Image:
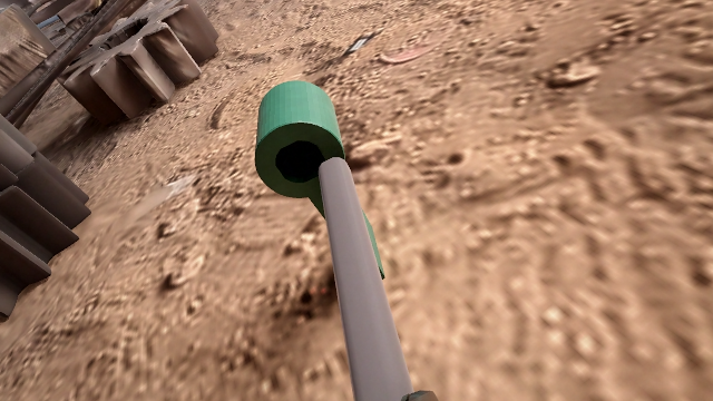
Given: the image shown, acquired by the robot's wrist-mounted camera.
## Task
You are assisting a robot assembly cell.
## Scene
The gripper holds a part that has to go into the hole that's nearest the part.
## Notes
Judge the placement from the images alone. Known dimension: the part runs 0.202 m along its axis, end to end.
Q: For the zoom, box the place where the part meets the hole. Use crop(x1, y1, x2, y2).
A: crop(230, 60, 430, 260)
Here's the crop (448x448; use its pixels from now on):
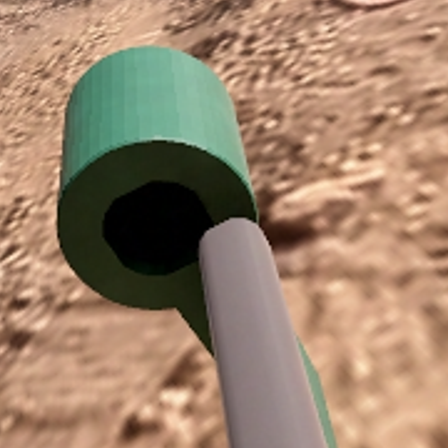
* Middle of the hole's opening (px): (158, 230)
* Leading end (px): (234, 250)
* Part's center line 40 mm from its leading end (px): (274, 431)
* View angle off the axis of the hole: 32°
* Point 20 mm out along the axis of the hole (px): (164, 311)
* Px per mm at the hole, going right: 6.9
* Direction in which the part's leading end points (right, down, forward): [-0.15, -0.53, 0.84]
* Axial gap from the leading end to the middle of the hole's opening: 9.2 mm
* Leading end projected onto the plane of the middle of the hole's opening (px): (228, 216)
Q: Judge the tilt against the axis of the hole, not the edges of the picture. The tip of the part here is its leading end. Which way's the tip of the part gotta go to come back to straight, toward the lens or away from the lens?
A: Toward
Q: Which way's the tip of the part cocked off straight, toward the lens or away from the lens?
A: Away
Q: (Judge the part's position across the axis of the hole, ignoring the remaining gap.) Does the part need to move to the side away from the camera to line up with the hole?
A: Yes
